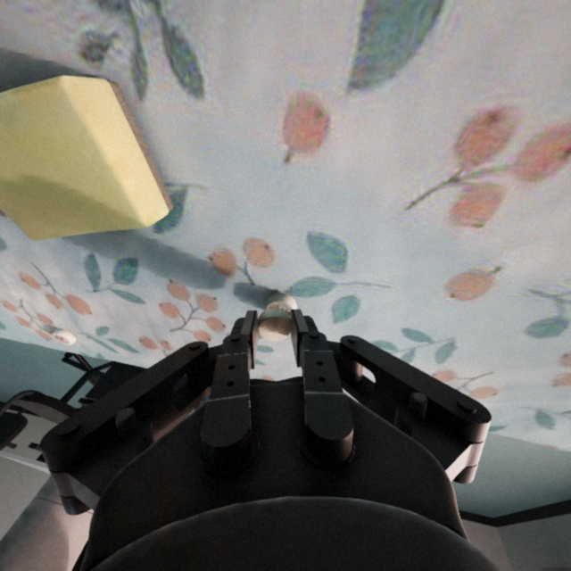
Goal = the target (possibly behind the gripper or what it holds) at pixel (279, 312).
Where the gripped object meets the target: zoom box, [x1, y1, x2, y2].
[220, 260, 320, 360]
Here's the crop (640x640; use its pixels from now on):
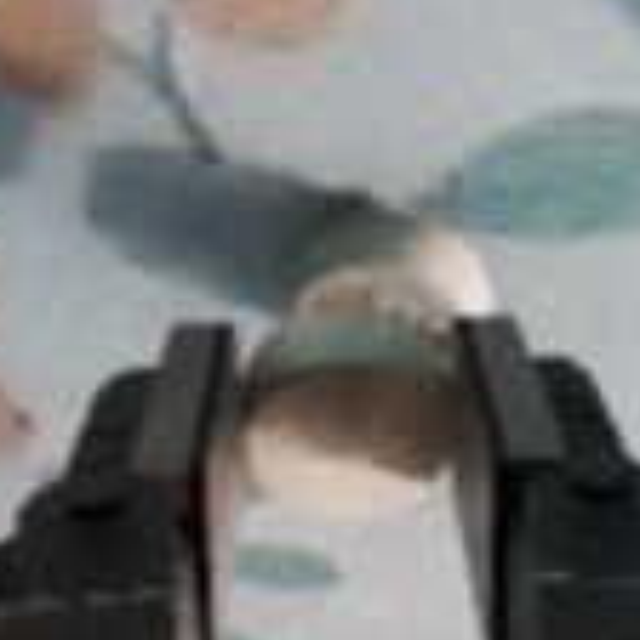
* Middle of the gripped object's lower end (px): (345, 385)
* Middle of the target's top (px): (379, 334)
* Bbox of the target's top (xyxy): [284, 261, 477, 401]
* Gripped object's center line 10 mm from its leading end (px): (346, 444)
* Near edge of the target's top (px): (400, 267)
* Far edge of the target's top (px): (360, 395)
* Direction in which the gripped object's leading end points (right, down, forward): [-0.06, -0.52, 0.85]
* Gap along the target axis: 10.3 mm
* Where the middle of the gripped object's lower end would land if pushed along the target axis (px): (365, 322)
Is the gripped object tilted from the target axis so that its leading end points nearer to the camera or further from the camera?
Further
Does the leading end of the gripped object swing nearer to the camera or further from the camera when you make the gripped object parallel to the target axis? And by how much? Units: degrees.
Nearer, 11°
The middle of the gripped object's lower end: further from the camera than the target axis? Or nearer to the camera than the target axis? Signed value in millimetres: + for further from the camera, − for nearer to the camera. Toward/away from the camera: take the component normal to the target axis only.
-1.3
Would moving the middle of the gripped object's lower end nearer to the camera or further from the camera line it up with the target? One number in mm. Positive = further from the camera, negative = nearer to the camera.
1.3
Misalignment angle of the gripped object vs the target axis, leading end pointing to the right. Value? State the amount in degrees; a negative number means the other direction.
-12
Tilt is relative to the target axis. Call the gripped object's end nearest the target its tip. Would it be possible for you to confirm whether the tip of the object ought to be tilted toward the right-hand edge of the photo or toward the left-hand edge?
It ought to be tilted toward the right-hand edge.
